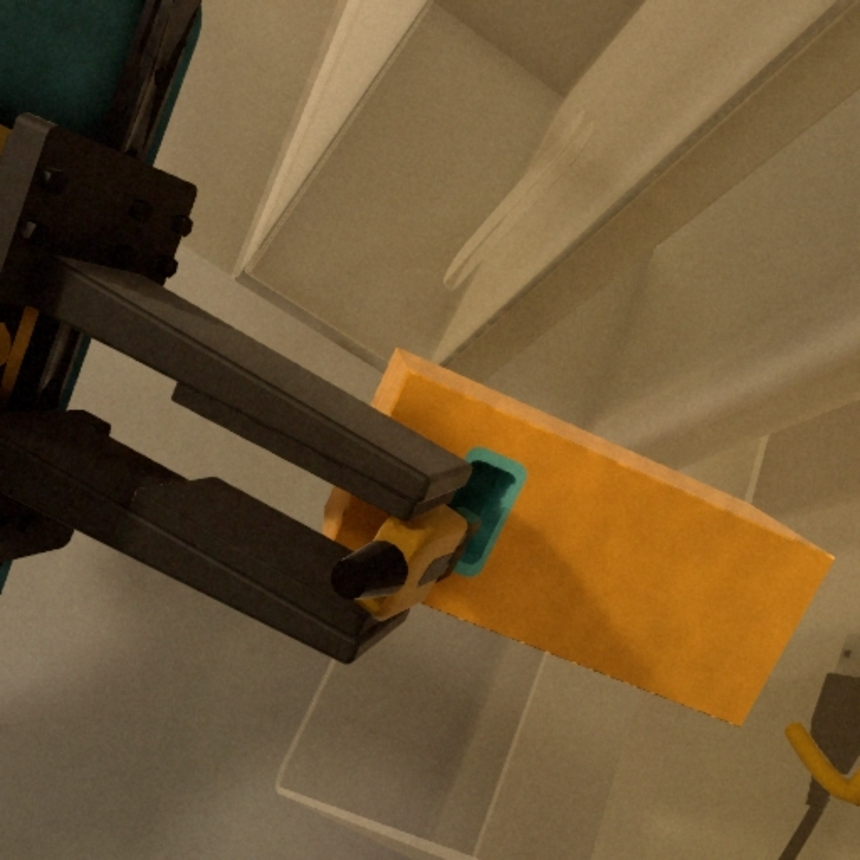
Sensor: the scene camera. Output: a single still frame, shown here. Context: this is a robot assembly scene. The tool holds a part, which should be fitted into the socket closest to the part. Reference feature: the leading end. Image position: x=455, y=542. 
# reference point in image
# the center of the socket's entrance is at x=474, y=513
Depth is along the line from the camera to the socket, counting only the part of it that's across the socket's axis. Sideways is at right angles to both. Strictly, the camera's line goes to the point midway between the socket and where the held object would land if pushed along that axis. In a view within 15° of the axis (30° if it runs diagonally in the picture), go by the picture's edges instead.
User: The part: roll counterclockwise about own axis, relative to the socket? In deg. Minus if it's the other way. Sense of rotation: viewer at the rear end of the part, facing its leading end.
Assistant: -6
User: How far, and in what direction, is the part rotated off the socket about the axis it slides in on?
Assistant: 6 degrees clockwise
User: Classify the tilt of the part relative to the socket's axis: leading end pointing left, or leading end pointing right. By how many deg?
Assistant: 21° right
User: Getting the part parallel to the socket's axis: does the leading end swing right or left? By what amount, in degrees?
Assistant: 21° left
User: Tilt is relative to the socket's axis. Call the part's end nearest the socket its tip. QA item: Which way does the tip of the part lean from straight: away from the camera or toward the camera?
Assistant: The tip leans 23° away from the camera.
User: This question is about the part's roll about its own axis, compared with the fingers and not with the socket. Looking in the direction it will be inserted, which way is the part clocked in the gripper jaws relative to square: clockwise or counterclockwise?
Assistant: Clockwise
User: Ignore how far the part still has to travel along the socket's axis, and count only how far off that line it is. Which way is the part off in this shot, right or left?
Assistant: It's off to the left.
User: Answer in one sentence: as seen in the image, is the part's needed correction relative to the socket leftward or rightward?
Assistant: Its needed correction is rightward.
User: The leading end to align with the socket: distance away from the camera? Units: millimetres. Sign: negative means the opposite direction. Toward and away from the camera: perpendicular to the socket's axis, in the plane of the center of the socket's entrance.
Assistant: -2
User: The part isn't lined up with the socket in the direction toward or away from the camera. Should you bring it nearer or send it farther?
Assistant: Nearer
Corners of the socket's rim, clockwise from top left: x=472, y=456, x=520, y=477, x=476, y=567, x=428, y=548
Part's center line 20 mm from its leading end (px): x=408, y=558
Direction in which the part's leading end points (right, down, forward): [0.38, 0.00, 0.93]
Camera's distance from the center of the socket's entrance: 14.5 cm
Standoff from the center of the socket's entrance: 3 mm
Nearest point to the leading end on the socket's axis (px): x=477, y=518
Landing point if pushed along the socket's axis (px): x=453, y=535
